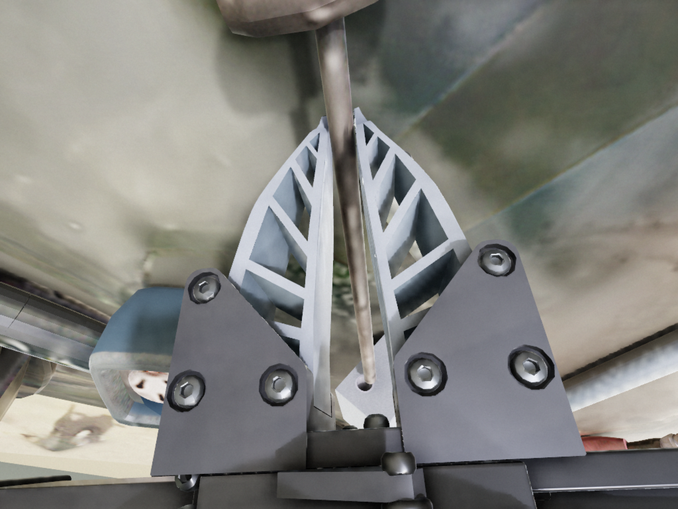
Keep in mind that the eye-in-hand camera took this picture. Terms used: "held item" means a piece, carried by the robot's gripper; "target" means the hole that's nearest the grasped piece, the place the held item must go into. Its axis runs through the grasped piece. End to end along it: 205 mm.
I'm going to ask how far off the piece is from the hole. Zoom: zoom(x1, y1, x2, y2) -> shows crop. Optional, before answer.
zoom(330, 330, 430, 430)
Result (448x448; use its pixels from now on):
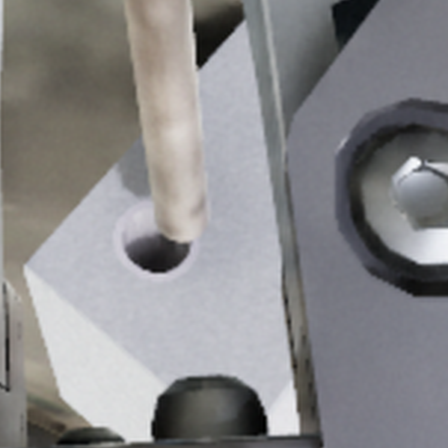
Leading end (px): (182, 218)
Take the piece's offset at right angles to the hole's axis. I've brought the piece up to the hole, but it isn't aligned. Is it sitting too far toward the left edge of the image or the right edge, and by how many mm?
The right edge, 3.9 mm
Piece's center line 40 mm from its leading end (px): (158, 53)
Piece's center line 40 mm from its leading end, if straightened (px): (161, 55)
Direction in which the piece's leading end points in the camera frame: [0.13, 0.71, 0.69]
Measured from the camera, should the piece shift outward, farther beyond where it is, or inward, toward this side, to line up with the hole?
Outward
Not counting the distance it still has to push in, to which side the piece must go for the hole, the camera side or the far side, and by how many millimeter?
To the far side, 1.6 mm.
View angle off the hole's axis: 25 deg
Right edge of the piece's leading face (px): (210, 214)
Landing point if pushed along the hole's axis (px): (186, 247)
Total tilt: 1 deg
